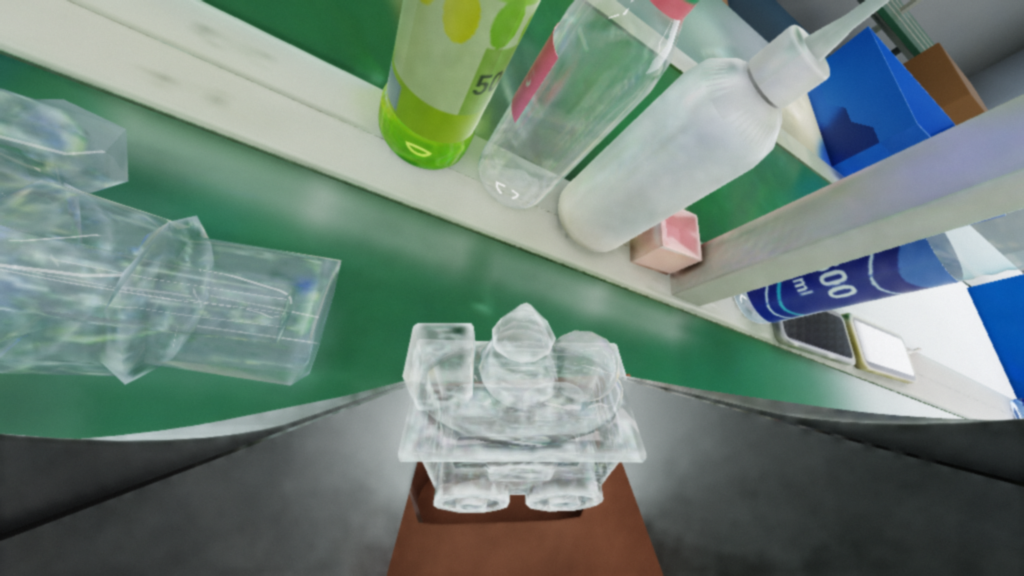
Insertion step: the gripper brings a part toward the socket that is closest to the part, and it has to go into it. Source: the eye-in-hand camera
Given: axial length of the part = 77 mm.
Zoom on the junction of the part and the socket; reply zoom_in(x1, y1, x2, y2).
zoom_in(210, 166, 620, 576)
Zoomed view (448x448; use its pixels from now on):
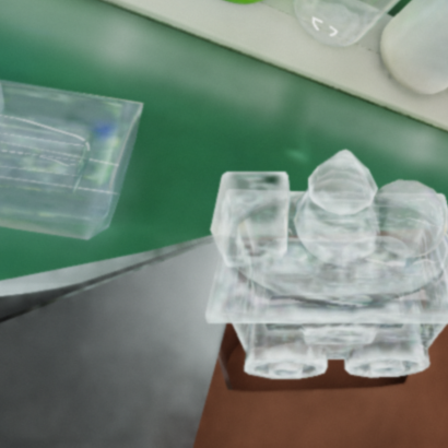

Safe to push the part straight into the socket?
Not yet. Swing the part's tail end 10° away from the viewer, pivoting on its leading end. Move the part 6 mm to the left. Then guide it straight in.

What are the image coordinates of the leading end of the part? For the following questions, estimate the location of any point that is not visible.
(334, 318)

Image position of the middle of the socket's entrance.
(317, 326)

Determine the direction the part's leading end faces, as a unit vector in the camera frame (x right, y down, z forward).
[0.01, 0.70, 0.71]

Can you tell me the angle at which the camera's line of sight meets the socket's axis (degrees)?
28°

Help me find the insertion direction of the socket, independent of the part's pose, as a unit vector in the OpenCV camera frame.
[0.06, 0.81, 0.58]

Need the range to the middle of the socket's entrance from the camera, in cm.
13.5 cm

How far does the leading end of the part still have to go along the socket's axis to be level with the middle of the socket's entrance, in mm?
4 mm

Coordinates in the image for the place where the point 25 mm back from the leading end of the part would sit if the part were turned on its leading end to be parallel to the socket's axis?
(329, 269)

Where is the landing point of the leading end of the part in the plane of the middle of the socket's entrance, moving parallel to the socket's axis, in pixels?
(335, 324)

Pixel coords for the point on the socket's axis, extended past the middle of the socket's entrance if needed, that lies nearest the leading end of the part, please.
(316, 320)

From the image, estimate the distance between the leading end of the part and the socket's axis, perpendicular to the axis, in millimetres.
6 mm
